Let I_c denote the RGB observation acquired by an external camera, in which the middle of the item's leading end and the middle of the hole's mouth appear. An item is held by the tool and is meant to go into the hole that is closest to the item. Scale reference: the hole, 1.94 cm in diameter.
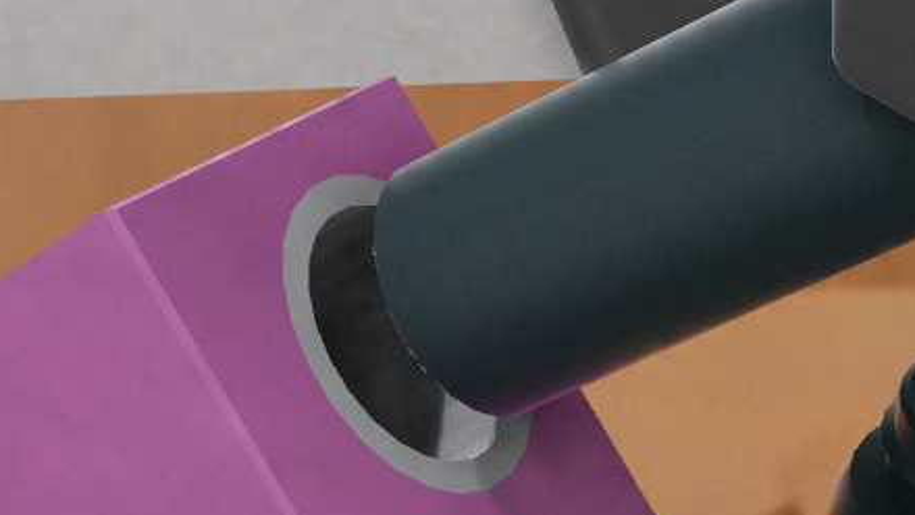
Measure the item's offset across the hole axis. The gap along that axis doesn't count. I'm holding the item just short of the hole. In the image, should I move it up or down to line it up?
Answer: down
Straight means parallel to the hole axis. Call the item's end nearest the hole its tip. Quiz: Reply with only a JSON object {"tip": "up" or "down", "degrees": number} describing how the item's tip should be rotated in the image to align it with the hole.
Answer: {"tip": "down", "degrees": 4.6}
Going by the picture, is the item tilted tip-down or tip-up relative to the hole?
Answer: tip-up
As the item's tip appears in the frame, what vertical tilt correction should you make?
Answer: Tip tilted down
